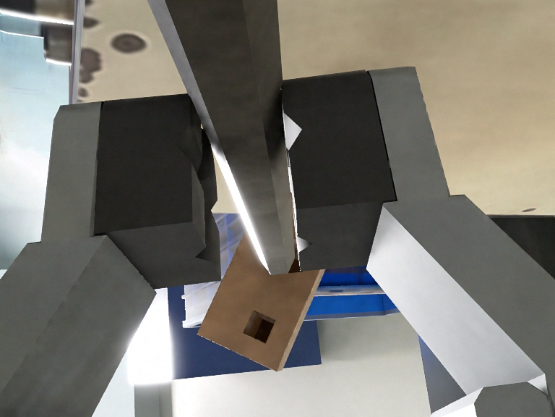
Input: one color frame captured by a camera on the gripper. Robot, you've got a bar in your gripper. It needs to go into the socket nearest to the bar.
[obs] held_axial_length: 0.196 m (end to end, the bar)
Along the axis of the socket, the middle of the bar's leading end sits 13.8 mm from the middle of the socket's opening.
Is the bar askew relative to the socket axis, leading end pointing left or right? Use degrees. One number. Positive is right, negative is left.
-0.6
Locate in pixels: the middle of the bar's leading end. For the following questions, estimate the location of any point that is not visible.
[277, 259]
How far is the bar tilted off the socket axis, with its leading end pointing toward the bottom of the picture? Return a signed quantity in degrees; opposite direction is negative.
-0.8
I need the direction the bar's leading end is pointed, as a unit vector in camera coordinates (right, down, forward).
[0.04, 0.26, 0.97]
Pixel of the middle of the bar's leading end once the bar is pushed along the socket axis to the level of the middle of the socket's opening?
[280, 267]
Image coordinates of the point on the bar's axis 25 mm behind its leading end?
[273, 243]
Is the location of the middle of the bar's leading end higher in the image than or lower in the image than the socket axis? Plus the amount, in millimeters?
Lower, 3.5 mm
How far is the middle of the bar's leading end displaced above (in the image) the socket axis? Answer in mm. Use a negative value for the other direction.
-3.5
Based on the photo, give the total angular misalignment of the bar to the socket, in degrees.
1.0 degrees
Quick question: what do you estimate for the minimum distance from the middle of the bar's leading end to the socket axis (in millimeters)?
4.9 mm
